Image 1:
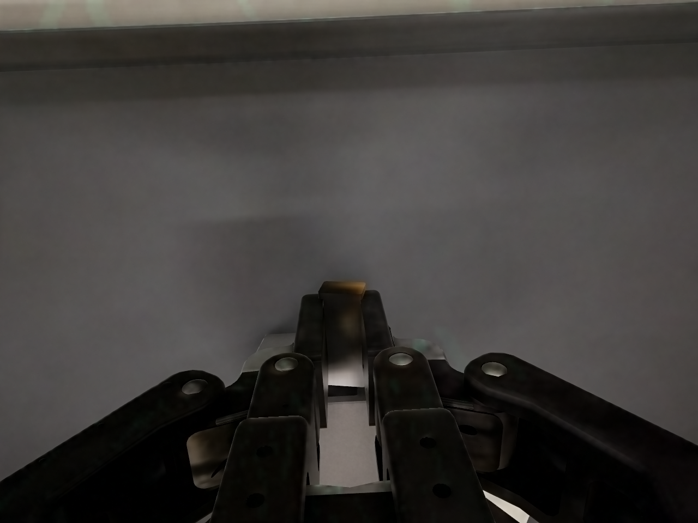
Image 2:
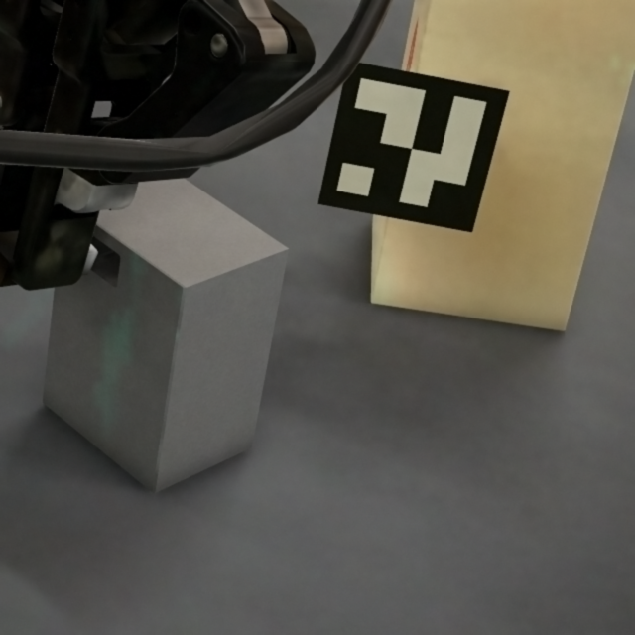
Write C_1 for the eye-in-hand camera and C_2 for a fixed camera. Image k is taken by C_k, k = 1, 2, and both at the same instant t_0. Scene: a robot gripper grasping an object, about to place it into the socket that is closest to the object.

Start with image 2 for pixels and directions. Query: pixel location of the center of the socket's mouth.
[101, 259]
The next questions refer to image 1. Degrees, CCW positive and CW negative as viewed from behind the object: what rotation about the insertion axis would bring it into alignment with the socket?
10°
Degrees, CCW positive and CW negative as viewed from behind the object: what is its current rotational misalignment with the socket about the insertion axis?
-10°
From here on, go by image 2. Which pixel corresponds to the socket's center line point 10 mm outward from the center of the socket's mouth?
[73, 269]
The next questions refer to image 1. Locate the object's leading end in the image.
[346, 378]
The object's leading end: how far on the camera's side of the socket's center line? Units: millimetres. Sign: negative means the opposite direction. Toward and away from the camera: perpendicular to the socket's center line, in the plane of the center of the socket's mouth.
2.7
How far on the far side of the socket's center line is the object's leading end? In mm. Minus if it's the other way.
-2.7
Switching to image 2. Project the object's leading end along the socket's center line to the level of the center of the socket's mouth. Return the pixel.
[92, 245]
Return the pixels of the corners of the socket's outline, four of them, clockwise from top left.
[86, 230], [120, 255], [116, 288], [82, 263]
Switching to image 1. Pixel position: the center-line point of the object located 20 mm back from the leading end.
[344, 322]
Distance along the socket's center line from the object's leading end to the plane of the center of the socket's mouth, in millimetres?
4.7 mm
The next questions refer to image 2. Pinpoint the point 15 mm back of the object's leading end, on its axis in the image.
[38, 254]
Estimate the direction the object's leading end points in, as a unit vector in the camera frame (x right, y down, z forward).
[0.66, -0.12, 0.74]
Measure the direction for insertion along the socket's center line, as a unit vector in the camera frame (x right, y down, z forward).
[0.69, -0.29, 0.66]
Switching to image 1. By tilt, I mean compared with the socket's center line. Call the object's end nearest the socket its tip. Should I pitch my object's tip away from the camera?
No.
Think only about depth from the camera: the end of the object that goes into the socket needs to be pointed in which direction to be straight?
Toward the camera
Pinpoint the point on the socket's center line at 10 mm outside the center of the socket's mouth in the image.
[333, 360]
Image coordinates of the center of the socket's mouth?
[334, 389]
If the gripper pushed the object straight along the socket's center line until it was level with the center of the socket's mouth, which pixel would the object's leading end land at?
[347, 391]
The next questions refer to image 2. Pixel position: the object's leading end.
[79, 249]
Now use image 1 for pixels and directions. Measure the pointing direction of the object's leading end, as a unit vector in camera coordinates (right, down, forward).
[0.04, 0.94, 0.35]
